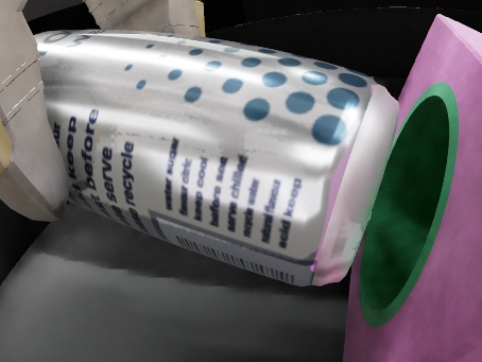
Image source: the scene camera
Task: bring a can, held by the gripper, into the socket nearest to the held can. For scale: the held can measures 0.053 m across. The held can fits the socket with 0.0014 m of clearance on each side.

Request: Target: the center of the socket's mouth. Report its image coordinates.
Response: (395, 200)
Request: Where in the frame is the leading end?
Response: (368, 191)
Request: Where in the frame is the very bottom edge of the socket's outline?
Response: (365, 303)
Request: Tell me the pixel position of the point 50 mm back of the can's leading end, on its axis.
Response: (188, 138)
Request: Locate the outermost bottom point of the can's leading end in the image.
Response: (340, 279)
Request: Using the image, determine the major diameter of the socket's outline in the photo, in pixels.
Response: 224 px
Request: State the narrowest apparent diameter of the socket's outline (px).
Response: 62 px
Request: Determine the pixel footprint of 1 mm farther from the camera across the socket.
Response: 1.0
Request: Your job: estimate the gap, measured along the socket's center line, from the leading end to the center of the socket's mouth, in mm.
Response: 7.4 mm
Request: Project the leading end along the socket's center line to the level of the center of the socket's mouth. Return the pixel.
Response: (396, 200)
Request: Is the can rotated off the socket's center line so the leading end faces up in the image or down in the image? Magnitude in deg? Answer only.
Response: down, 2 deg
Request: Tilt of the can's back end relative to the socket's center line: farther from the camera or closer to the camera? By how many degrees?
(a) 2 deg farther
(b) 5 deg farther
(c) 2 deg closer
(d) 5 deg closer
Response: b
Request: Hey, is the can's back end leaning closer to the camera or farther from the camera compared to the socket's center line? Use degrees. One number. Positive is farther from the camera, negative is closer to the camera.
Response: 5
